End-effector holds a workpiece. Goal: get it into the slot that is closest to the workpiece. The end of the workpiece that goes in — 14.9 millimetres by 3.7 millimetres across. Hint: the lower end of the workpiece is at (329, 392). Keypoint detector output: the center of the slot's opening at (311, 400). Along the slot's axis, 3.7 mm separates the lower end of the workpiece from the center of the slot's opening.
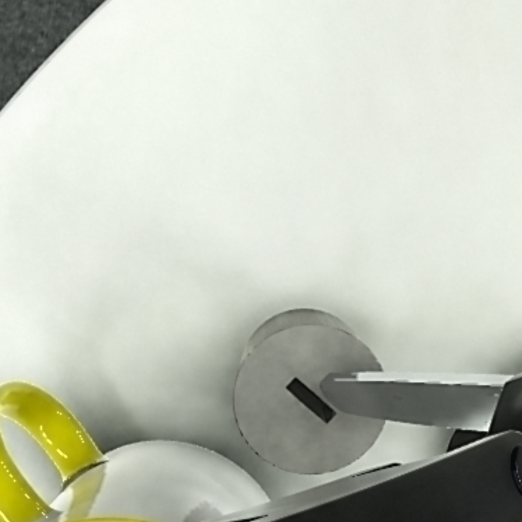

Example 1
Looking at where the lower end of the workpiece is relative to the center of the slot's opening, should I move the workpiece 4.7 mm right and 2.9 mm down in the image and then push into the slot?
No. That move goes the wrong way. Tilt the workpiece's rear end 29 degrees left and 6 degrees down in the image, pivoting on its leading end. Roll it 9 degrees counterclockwise, as seen from its rear end. Shift the workpiece 4.7 mm left and 2.9 mm down in the image. Then push it straight in.

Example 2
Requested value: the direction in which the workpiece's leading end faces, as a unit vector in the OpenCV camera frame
[-0.54, 0.24, 0.81]

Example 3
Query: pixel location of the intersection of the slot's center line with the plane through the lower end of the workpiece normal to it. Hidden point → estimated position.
(311, 403)

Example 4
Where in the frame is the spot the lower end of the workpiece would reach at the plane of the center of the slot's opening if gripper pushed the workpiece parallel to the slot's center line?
(328, 390)
